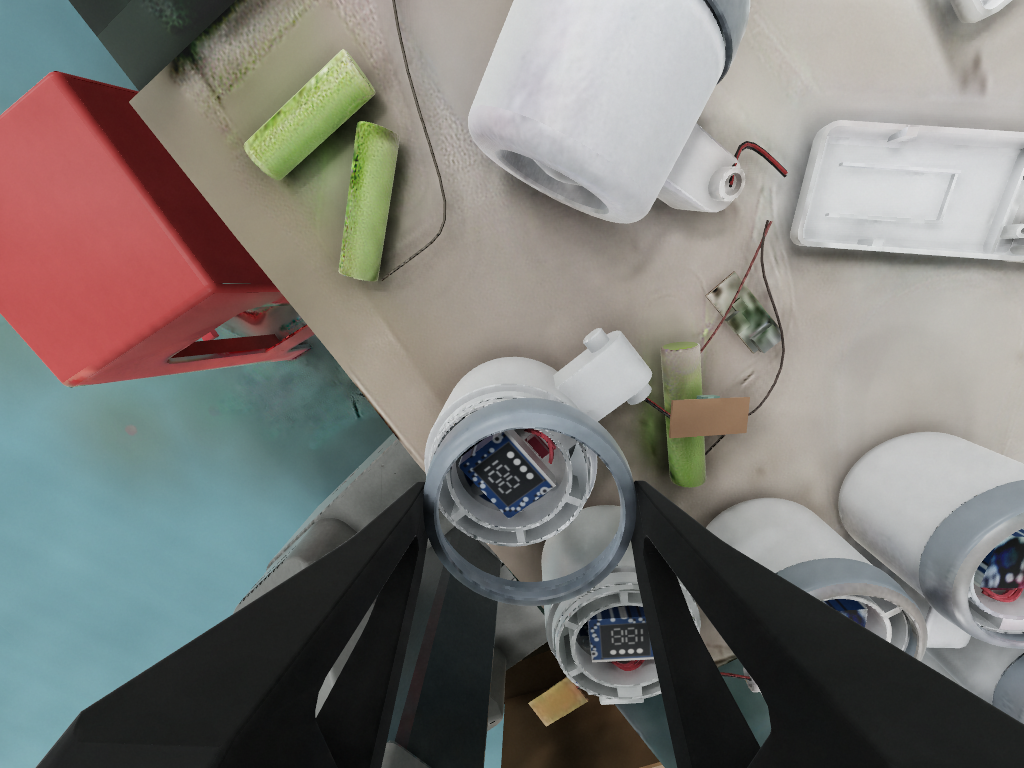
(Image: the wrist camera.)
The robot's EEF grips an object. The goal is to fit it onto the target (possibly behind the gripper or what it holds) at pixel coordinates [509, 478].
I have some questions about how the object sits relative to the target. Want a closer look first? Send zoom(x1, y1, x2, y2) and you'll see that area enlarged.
zoom(340, 310, 680, 650)
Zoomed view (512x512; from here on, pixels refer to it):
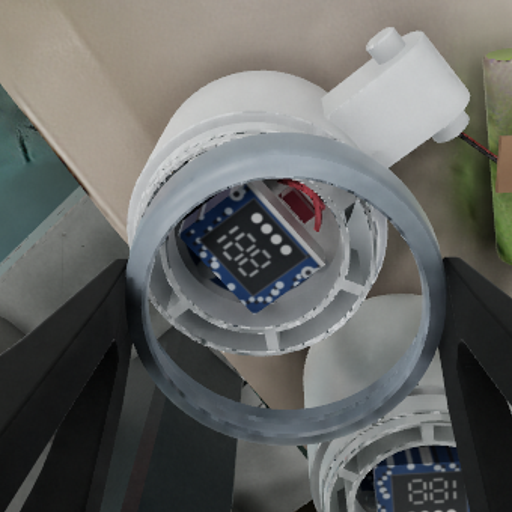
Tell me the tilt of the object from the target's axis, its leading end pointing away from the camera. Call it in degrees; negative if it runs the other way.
+4.2
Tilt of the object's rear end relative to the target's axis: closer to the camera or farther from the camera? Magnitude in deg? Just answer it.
4.2 deg closer
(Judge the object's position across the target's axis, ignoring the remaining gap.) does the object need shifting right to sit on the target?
no
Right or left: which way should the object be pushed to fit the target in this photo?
It should be pushed to the left.
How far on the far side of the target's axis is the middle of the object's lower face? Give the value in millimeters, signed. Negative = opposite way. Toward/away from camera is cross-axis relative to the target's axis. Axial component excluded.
+0.2
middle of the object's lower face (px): (283, 281)
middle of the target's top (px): (254, 254)
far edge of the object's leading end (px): (278, 415)
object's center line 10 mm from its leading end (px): (284, 308)
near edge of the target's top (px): (258, 136)
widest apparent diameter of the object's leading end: 308 px
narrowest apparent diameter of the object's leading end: 282 px
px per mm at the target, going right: 4.8
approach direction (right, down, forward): [0.03, -0.28, 0.96]
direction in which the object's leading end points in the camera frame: [0.03, -0.21, 0.98]
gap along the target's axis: 9.6 mm
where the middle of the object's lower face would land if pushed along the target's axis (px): (283, 256)
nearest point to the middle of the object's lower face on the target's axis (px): (252, 279)
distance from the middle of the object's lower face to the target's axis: 6.1 mm
